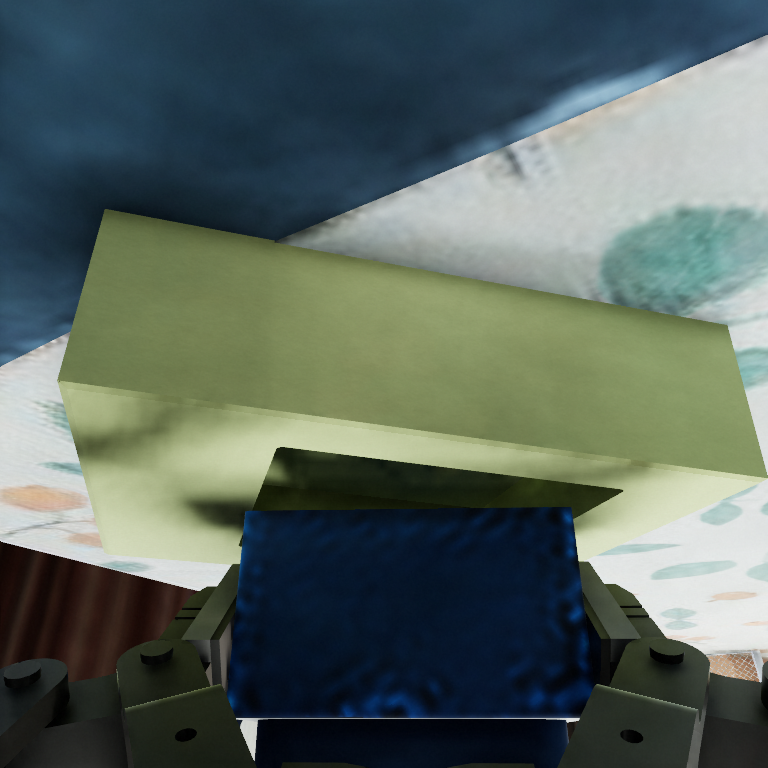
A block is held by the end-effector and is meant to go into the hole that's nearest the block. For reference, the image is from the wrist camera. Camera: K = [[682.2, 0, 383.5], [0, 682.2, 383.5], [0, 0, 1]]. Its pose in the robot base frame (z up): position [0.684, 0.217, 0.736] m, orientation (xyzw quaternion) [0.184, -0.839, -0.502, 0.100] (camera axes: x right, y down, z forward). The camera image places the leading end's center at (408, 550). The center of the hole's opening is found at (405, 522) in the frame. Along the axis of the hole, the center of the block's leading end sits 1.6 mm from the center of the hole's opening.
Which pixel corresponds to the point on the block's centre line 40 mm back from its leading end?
(411, 744)

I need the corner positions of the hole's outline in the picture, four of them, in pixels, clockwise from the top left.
(277, 446), (626, 489), (484, 568), (237, 546)

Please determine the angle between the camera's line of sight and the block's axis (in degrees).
75.9 degrees

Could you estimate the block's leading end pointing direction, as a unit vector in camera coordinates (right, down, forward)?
[0.00, -0.88, 0.47]

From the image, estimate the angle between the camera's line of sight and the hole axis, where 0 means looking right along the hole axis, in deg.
73.0 degrees

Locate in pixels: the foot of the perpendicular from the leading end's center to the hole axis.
(405, 529)

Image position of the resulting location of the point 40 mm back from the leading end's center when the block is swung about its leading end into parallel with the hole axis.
(409, 744)

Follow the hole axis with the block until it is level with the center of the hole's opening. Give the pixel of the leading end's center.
(408, 543)

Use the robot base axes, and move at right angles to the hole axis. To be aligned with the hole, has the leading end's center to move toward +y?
No

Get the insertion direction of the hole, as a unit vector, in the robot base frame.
[0.00, 0.00, -1.00]

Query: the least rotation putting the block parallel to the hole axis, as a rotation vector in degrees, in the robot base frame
[0, 1, 0]

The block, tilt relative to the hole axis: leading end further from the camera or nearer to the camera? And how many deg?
Nearer, 0.7 degrees

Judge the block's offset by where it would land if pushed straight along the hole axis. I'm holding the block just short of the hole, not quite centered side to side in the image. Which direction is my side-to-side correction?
Leftward.

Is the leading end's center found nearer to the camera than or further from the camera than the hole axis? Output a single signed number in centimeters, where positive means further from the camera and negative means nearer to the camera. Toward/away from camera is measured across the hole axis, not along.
+1.65

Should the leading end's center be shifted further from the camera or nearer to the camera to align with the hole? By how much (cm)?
Nearer, 1.65 cm

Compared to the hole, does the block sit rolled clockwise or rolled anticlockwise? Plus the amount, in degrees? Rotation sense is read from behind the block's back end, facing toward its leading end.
Anticlockwise, 18.9 degrees

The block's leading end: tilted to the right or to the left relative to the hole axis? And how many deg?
Left, 0.8 degrees

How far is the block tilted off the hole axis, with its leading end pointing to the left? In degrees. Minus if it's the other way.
+0.8
